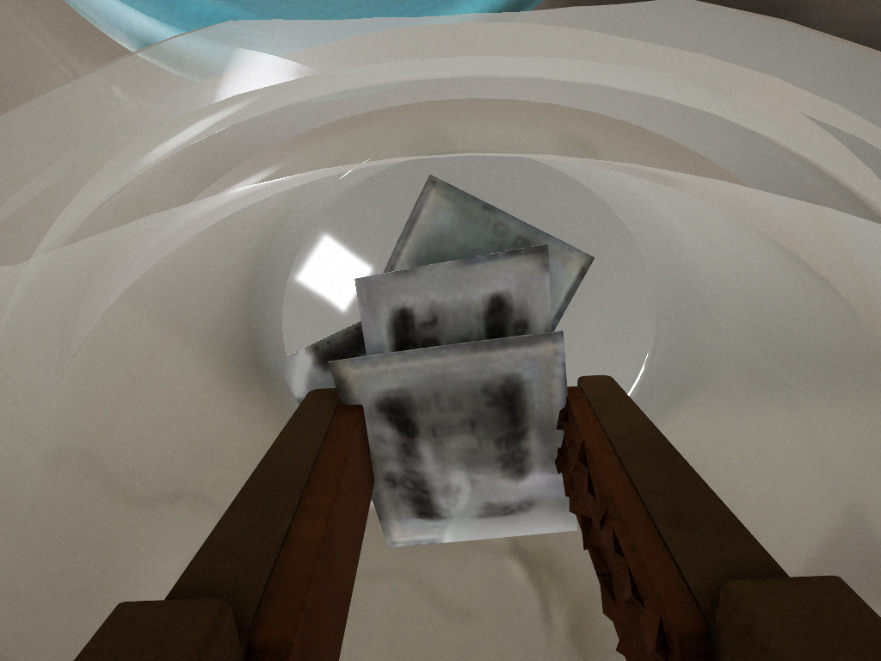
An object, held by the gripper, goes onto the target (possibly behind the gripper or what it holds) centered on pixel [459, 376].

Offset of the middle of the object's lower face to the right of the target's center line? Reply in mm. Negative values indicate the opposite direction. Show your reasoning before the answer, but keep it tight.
Leading end at (463, 443), target at (459, 376)
Gap along the axis ≈ 6.7 mm
Pushed straight on, it lands at (462, 418)
Its miss has a component of 2.5 px to the right
Scale that way ≈ 7.19 px/mm
Offset = 2.5 / 7.19 = 0.3 mm
Final answer: +0.3

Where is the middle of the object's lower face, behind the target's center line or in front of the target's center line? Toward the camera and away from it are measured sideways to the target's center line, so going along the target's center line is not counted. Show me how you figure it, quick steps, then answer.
Leading end at (463, 443), target at (459, 376)
Gap along the axis ≈ 6.7 mm
Pushed straight on, it lands at (462, 418)
Its miss has a component of 42.5 px away from the viewer
Scale that way ≈ 6.53 px/mm
Offset = 42.5 / 6.53 = 6.5 mm
Final answer: Behind

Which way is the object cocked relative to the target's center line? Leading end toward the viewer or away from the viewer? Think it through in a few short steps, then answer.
Leading end at (463, 443)
10 mm back along its center line: (466, 500)
If it were straight, that would be at (464, 490)
The difference has a component of 10.5 px away from the viewer
At about 7.63 px/mm, that's 10.5 / 7.63 = 1.4 mm
Its rear end leans asin(1.4 / 10) = 8° that way, so its leading end points toward the viewer
Final answer: Toward

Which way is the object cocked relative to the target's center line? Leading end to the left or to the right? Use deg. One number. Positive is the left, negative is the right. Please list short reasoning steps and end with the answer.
Leading end at (463, 443)
10 mm back along its center line: (466, 500)
If it were straight, that would be at (464, 490)
The difference has a component of 1.4 px to the right
At about 8.99 px/mm, that's 1.4 / 8.99 = 0.2 mm
Its rear end leans asin(0.2 / 10) = 1° that way, so its leading end points to the left
Final answer: +1

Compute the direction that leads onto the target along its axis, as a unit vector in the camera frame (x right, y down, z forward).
[0.03, -0.32, 0.95]

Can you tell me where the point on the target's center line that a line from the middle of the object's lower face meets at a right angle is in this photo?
(459, 397)

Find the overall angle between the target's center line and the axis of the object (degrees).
8°
